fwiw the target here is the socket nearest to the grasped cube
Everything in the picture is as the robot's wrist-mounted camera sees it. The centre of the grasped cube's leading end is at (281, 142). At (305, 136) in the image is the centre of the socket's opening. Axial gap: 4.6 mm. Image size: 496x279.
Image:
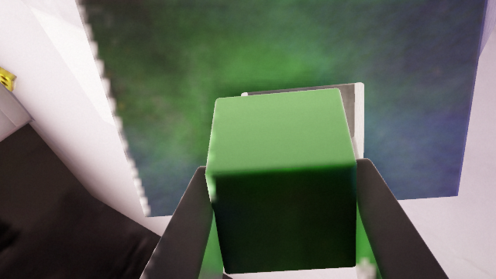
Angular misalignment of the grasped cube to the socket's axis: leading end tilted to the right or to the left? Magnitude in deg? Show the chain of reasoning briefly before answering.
Leading end at (281, 142)
20 mm back along its center line: (284, 199)
If it were straight, that would be at (284, 202)
The difference has a component of 0.4 px to the right
At about 4.97 px/mm, that's 0.4 / 4.97 = 0.1 mm
Its back end leans asin(0.1 / 20) = 0° that way
Answer: 0 degrees

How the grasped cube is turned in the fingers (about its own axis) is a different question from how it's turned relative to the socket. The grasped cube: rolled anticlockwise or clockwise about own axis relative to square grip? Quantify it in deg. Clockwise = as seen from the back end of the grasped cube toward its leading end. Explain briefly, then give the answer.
Across its leading end, its midline runs from (223, 146) to (340, 137)
Square in the fingers, that would run from (223, 145) to (340, 139)
So it's rolled about 2° anticlockwise
Answer: 2 degrees anticlockwise

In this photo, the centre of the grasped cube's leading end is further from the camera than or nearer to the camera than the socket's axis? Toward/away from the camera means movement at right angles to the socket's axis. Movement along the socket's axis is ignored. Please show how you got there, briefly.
Leading end at (281, 142), socket at (305, 136)
Gap along the axis ≈ 4.6 mm
Pushed straight in, it lands at (281, 130)
Its miss has a component of 8.0 px nearer to the camera
Scale that way ≈ 3.36 px/mm
Offset = 8.0 / 3.36 = 2.4 mm
Answer: Nearer

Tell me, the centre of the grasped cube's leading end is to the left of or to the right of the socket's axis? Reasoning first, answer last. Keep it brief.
Leading end at (281, 142), socket at (305, 136)
Gap along the axis ≈ 4.6 mm
Pushed straight in, it lands at (281, 130)
Its miss has a component of 23.3 px to the left
Scale that way ≈ 4.2 px/mm
Offset = 23.3 / 4.2 = 5.5 mm
Answer: Left

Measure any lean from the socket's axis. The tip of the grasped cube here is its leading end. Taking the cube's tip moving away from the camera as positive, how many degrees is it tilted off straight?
2°

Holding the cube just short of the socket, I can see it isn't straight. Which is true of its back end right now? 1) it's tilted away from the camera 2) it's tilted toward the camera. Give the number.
2

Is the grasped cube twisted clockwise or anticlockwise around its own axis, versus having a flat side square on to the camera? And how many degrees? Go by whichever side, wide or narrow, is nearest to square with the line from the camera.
2 degrees anticlockwise
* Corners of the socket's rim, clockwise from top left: (240, 93), (364, 82), (363, 176), (253, 184)
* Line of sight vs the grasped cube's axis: 35 degrees
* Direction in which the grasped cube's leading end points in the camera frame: [0.02, -0.57, 0.82]
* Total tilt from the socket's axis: 2 degrees
